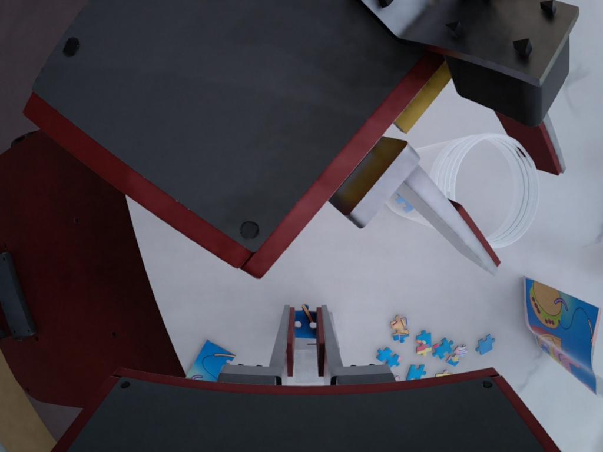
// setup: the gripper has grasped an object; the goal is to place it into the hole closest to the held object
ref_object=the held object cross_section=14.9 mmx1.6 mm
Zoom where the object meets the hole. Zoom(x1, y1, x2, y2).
zoom(250, 290, 350, 390)
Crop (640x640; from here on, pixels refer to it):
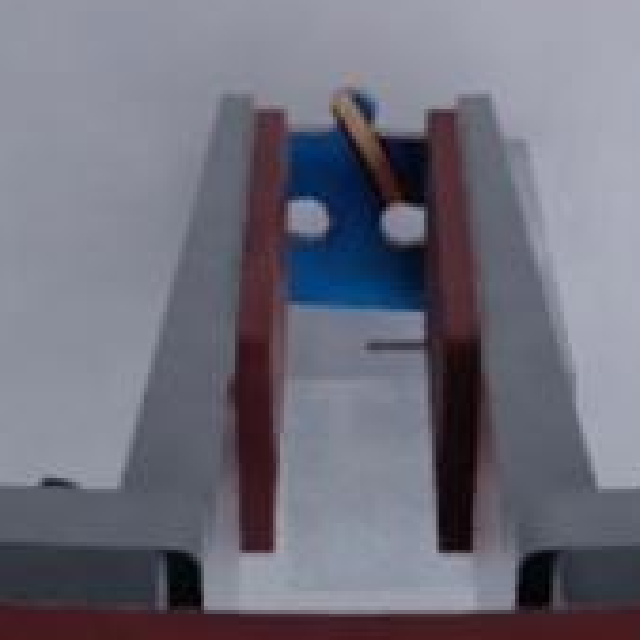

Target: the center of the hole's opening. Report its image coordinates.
[440, 344]

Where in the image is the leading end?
[355, 305]

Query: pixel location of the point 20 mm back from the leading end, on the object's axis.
[355, 133]

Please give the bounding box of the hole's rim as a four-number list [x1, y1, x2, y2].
[367, 337, 514, 351]

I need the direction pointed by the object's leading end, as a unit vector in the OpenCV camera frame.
[0.01, 0.98, 0.20]

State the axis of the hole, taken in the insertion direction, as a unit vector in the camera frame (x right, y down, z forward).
[0.02, 0.99, 0.15]

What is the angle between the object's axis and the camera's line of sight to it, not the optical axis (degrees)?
58°

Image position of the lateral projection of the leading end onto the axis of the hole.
[441, 266]

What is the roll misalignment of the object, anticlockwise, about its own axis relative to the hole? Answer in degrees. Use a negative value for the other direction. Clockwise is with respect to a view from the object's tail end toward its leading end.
-8

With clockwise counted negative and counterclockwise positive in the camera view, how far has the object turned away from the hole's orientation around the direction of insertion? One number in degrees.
-8°

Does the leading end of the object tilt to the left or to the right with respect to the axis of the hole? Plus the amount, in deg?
Left, 1°

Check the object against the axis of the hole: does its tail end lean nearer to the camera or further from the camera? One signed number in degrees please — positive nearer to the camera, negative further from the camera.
3

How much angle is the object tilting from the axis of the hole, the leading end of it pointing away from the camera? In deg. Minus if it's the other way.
3

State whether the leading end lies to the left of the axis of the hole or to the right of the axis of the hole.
Left

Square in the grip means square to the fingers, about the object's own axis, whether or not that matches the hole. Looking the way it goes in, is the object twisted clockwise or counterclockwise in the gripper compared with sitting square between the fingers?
It's twisted clockwise in the gripper.

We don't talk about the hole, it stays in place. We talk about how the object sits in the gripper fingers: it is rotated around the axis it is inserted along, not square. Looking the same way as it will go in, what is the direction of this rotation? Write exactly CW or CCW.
CW

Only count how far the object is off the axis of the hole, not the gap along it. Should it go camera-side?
No.

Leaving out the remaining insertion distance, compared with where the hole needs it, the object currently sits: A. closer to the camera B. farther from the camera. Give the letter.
A
